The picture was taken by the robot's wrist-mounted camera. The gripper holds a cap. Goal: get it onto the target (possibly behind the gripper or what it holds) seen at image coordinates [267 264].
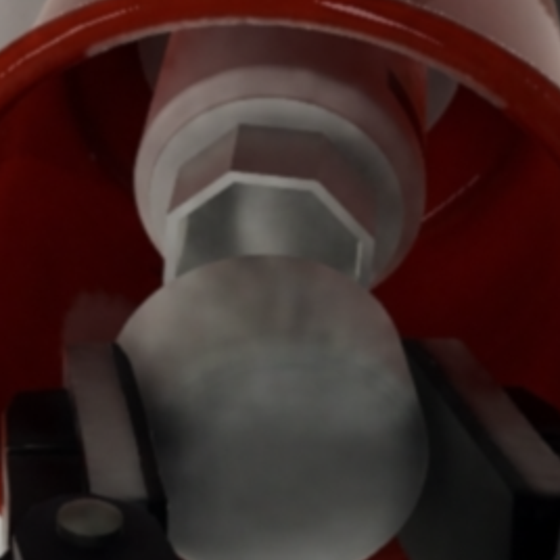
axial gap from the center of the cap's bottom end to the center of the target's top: 24.3 mm
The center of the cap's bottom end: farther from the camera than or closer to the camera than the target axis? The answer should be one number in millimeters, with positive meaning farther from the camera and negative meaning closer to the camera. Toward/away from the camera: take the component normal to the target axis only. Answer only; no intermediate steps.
-0.4
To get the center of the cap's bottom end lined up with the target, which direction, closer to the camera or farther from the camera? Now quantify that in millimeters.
farther, 0.4 mm
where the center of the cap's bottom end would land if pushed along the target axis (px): (271, 262)
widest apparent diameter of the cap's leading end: 301 px
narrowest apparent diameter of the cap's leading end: 247 px
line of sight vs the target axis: 33°
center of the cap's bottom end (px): (254, 384)
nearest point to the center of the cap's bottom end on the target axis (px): (250, 386)
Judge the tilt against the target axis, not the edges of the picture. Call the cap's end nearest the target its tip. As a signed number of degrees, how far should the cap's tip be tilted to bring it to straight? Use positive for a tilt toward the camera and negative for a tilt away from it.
+4°
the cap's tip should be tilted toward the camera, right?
yes
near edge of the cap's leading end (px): (269, 254)
